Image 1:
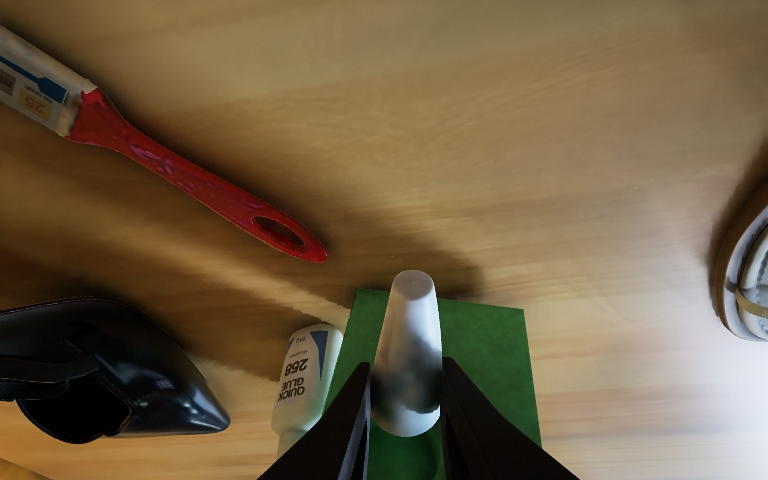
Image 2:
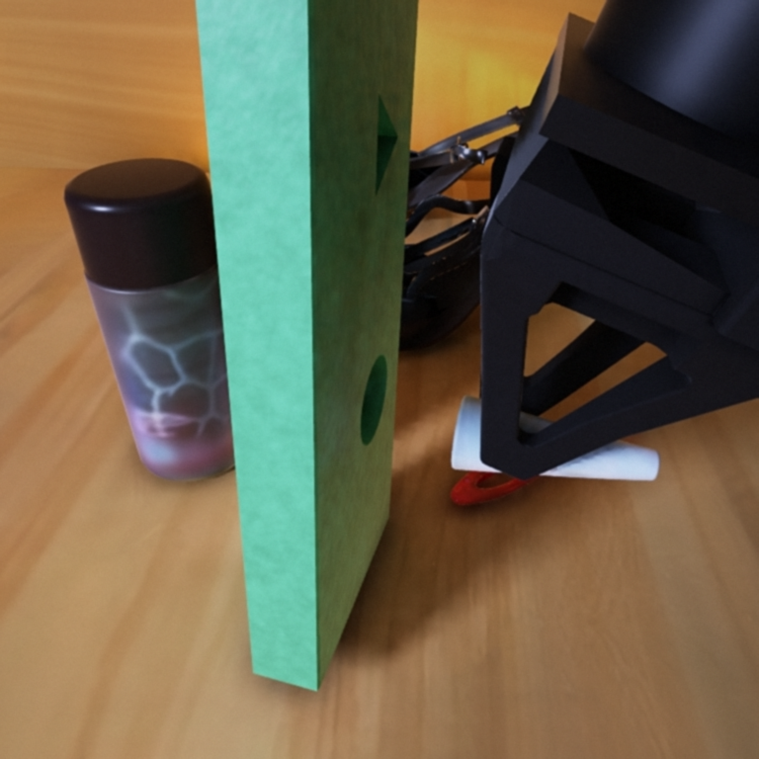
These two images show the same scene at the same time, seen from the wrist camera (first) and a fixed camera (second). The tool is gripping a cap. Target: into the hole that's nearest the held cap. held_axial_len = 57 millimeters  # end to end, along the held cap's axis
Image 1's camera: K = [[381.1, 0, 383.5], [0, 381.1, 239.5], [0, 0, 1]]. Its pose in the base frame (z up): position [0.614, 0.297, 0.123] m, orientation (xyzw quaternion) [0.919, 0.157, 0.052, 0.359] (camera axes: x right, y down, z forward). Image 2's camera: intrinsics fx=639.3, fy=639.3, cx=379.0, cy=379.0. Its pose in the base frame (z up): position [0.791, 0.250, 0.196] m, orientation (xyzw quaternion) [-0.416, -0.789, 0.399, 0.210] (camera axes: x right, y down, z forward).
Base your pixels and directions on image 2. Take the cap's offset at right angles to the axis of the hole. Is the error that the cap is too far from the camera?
Yes
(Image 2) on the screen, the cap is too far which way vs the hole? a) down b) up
a
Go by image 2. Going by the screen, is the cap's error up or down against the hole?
The error is down on the screen.
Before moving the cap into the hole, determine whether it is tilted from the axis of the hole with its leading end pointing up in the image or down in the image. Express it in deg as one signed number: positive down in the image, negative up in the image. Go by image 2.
0
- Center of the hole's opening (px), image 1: (398, 450)
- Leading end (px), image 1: (403, 401)
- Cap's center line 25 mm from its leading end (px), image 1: (407, 359)
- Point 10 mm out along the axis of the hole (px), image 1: (399, 439)
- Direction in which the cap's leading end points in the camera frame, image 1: [0.00, 0.73, 0.68]
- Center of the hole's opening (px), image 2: (374, 400)
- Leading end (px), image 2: (458, 431)
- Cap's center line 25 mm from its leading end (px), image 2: (542, 445)
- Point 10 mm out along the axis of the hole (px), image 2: (406, 405)
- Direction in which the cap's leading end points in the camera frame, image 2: [-0.96, -0.15, 0.22]
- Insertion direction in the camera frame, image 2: [-0.96, -0.16, 0.22]
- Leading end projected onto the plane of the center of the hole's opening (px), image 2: (373, 416)
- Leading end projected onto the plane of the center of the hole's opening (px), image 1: (400, 434)
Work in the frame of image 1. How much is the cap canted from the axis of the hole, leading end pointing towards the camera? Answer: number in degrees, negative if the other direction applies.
0
